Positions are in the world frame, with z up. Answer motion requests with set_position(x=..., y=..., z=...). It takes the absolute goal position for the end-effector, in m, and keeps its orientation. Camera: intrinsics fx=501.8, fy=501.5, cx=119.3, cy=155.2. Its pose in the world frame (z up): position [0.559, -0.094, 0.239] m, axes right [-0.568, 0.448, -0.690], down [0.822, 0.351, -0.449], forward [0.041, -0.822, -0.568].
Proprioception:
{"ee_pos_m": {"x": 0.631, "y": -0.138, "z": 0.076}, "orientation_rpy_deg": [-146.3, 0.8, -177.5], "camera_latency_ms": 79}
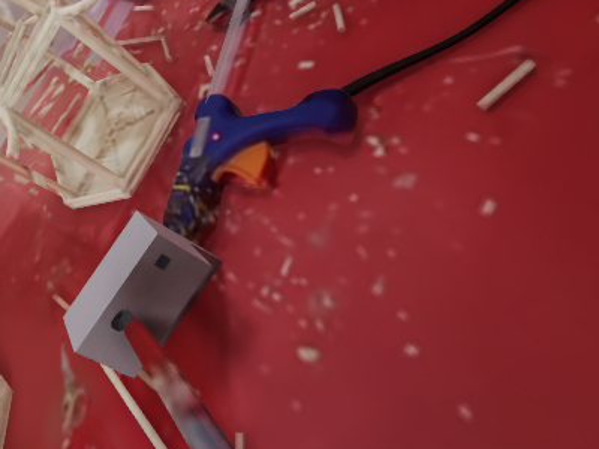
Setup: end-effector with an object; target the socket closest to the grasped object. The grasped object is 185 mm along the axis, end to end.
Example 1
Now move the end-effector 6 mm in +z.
set_position(x=0.631, y=-0.138, z=0.082)

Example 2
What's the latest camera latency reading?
79 ms
